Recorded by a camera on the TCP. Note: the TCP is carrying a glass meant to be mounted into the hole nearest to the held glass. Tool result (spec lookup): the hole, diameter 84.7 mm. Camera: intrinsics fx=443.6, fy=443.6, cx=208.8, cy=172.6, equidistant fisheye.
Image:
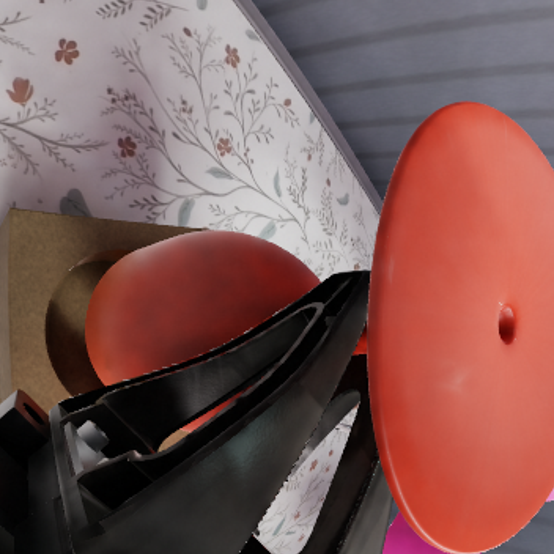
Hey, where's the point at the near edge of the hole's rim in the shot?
(47, 353)
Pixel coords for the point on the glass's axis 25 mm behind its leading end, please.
(191, 331)
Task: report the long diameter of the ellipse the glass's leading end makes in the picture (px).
170
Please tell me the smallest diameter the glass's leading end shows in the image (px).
164
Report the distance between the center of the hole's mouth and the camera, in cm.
21.5 cm
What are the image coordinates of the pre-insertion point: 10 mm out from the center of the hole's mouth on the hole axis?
(141, 331)
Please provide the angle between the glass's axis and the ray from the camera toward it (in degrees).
19
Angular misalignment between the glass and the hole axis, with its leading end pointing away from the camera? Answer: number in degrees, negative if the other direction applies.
+13
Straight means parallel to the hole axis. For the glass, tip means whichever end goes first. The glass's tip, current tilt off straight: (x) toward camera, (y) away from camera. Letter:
y
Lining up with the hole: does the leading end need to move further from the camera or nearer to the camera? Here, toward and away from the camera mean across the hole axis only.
Nearer
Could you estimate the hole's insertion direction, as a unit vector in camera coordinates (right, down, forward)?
[-0.56, 0.41, 0.72]
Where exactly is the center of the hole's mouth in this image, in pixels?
(132, 334)
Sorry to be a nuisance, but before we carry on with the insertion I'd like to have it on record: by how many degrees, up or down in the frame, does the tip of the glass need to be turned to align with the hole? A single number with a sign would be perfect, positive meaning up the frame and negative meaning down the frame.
-6°
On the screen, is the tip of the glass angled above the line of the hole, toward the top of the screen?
Yes
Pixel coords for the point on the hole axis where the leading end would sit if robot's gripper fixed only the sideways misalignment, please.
(142, 331)
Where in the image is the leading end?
(172, 330)
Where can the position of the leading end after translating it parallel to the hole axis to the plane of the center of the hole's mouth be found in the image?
(160, 332)
